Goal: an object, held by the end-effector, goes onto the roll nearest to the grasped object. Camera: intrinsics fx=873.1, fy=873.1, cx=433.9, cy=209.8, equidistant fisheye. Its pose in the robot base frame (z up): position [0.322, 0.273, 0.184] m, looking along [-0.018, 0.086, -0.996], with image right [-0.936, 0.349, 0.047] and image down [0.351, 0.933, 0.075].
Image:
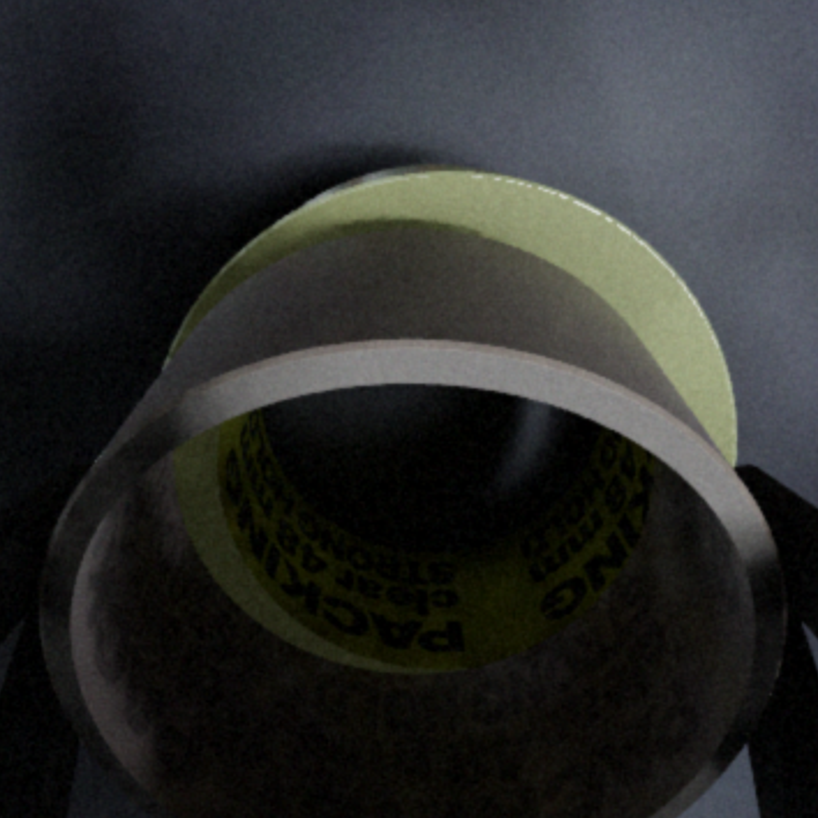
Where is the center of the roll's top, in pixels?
x=449, y=478

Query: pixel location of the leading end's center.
x=413, y=491

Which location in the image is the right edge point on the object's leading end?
x=678, y=459

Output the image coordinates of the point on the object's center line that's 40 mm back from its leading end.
x=412, y=654

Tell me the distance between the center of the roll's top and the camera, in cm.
14.5 cm

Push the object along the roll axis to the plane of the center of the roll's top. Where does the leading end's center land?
x=412, y=476

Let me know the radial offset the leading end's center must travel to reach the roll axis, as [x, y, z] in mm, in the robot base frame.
[-5.4, 2.4, 0.0]

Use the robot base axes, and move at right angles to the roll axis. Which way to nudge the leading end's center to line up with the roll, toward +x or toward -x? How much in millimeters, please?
-x, 5.4 mm

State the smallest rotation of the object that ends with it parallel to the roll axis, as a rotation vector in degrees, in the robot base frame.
[6, -4, 0]

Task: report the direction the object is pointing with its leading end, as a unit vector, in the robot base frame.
[-0.07, -0.10, -0.99]

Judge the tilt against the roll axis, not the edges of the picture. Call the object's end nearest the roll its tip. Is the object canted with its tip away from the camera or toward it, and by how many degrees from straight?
Tip toward the camera, 6°

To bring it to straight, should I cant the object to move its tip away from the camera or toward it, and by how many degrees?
Tip away from the camera, 6°

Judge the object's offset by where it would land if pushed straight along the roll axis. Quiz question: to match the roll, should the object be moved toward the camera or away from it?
Away from it

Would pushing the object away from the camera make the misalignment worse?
No

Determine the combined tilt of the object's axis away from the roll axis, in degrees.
7°
